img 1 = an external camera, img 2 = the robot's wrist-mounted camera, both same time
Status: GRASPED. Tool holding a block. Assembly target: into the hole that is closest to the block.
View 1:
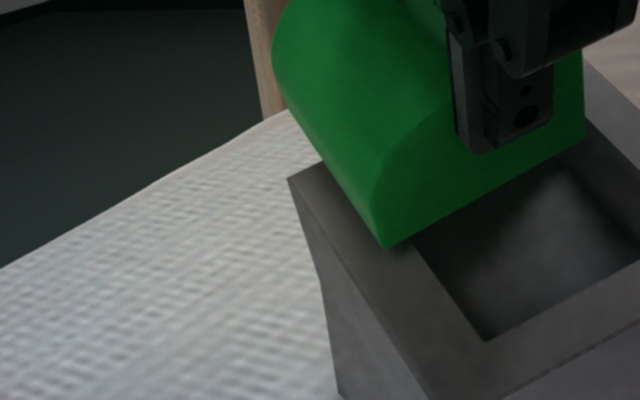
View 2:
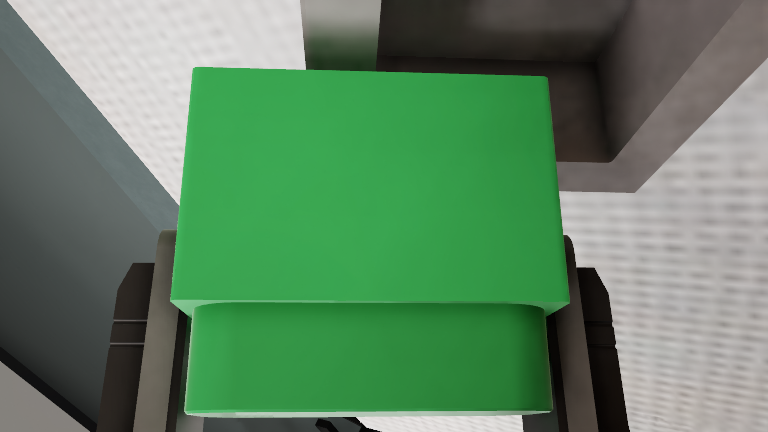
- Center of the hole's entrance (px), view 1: (522, 202)
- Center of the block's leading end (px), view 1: (428, 120)
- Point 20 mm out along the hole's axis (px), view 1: (520, 153)
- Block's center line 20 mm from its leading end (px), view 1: (416, 72)
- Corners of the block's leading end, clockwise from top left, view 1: (286, 106), (465, 9), (587, 136), (384, 250)
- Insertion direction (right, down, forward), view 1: [0.18, 0.62, 0.77]
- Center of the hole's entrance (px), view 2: (521, 91)
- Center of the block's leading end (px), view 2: (366, 146)
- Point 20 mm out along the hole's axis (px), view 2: (530, 176)
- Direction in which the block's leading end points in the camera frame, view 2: [-0.01, -0.95, 0.32]
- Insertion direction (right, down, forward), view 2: [0.00, -0.92, 0.39]
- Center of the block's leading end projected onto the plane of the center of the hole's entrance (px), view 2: (366, 110)
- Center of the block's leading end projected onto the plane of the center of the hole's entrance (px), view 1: (431, 142)

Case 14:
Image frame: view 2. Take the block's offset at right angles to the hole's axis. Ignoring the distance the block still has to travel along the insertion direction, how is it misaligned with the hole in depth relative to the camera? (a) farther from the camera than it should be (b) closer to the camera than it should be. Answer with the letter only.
a

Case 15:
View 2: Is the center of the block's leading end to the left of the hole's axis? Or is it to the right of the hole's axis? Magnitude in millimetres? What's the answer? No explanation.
34 mm left

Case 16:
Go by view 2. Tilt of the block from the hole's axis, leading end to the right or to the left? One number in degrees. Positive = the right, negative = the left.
0

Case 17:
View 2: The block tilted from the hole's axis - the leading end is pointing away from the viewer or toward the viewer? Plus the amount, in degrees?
4° toward
